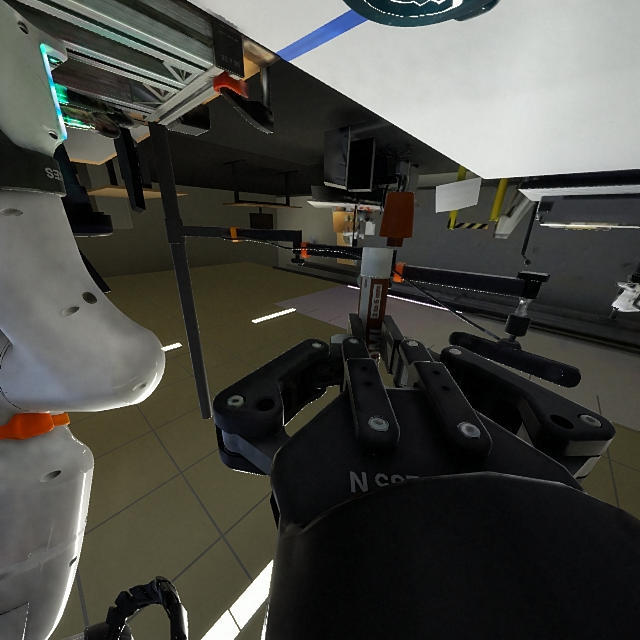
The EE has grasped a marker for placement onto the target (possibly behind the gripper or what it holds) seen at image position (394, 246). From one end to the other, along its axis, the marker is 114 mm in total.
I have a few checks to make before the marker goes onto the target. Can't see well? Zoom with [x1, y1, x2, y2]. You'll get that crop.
[320, 200, 420, 300]
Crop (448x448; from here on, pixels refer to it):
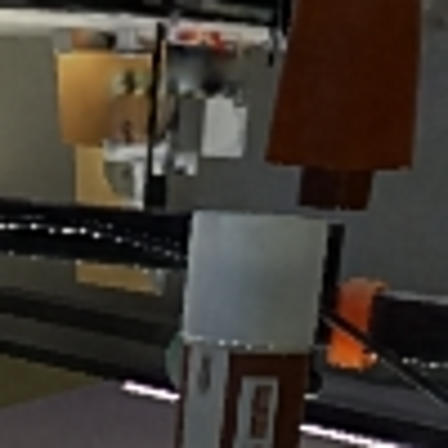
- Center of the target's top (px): [332, 206]
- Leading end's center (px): [260, 214]
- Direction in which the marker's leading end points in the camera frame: [0.05, -0.96, -0.27]
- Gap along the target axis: 1.4 mm
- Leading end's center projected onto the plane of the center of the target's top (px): [261, 203]
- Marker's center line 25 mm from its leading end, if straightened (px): [241, 397]
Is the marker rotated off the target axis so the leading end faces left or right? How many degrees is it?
0 degrees
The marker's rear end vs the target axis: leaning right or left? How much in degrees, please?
0 degrees
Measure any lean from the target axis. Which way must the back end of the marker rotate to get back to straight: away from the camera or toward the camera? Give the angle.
Away from the camera, 6°
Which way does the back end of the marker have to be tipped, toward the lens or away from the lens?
Away from the lens
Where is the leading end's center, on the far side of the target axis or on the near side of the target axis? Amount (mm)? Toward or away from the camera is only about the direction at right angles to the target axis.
Can't tell exactly from this view: somewhere between 17.0 mm to the near side and 10.0 mm to the far side. A closer look or another angle would help.
